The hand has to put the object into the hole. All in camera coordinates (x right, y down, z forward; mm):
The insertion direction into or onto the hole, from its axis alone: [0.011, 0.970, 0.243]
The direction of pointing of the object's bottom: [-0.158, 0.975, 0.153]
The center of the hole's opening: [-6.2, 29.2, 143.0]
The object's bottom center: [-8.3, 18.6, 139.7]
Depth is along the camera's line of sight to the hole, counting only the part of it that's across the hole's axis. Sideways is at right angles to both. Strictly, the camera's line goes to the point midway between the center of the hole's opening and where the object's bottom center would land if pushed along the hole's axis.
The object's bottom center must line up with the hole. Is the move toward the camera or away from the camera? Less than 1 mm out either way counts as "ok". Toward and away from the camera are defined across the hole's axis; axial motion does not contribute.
ok
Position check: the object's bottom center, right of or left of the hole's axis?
Left
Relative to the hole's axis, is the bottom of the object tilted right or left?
Left
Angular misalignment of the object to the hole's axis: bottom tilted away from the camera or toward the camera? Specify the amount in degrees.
Toward, 5°
